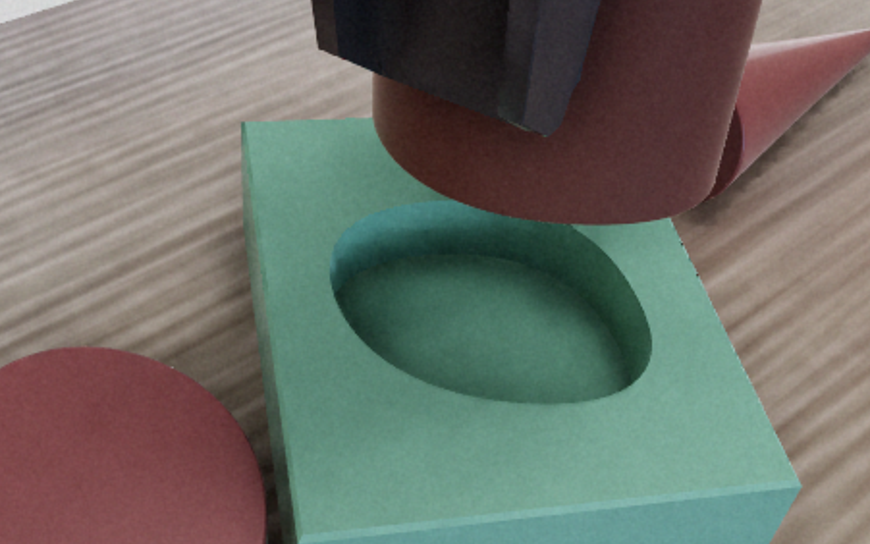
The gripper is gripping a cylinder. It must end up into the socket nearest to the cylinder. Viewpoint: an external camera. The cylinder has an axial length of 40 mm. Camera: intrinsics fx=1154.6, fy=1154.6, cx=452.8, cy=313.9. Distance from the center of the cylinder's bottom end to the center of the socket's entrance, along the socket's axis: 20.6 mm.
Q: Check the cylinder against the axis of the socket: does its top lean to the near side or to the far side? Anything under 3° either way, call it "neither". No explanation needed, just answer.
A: neither
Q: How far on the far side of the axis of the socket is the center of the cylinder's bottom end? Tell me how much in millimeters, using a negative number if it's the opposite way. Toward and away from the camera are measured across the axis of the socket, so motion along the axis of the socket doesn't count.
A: 6
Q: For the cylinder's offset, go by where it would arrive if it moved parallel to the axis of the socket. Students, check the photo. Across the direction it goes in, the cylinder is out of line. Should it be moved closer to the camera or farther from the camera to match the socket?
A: Closer
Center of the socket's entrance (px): [488, 295]
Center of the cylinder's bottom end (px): [538, 139]
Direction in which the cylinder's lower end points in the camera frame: [-0.06, 0.71, 0.70]
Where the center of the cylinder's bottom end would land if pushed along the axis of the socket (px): [511, 266]
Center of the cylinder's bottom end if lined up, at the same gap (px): [513, 167]
